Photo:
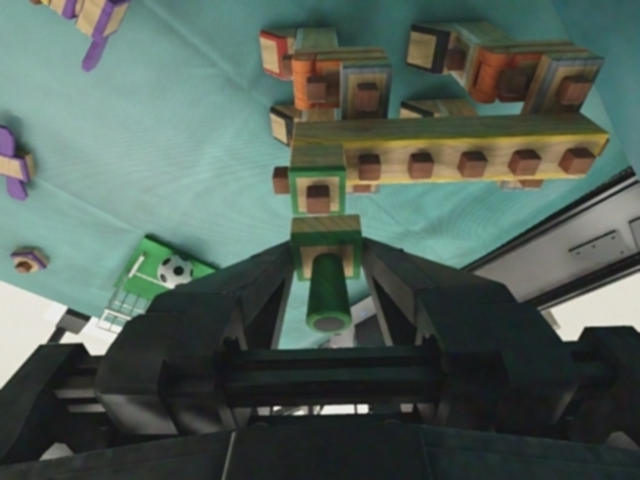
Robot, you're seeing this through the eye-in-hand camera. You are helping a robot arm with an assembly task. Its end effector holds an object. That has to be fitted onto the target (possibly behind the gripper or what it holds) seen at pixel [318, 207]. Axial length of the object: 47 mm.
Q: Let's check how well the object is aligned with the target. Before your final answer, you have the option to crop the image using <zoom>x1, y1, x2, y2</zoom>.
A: <zoom>240, 170, 420, 350</zoom>
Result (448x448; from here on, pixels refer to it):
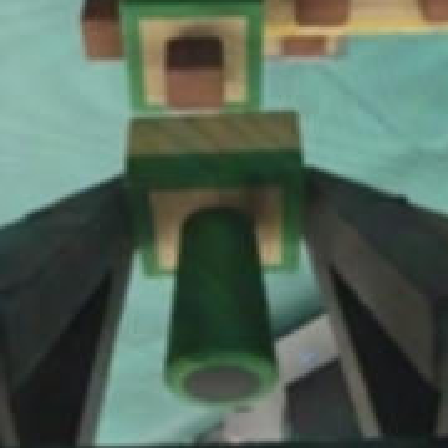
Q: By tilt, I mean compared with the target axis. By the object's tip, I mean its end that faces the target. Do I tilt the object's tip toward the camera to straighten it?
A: No.
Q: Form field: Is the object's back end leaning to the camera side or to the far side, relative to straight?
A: The back end leans 5° to the far side.
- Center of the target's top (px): (194,92)
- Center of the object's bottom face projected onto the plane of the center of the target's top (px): (214,90)
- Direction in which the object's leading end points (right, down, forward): [0.00, -0.75, 0.66]
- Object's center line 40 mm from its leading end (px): (220,345)
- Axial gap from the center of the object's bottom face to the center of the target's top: 2.43 cm
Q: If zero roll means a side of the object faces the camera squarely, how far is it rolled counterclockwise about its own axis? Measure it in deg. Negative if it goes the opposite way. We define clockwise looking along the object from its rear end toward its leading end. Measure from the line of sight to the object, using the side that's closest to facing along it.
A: 2
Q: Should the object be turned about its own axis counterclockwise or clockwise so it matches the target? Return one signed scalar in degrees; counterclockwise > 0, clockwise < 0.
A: -2
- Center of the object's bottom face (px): (216,166)
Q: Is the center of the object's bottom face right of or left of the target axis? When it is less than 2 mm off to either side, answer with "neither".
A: Right
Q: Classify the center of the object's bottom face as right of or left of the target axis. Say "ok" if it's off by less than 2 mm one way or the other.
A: Right
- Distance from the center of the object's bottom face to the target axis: 0.43 cm
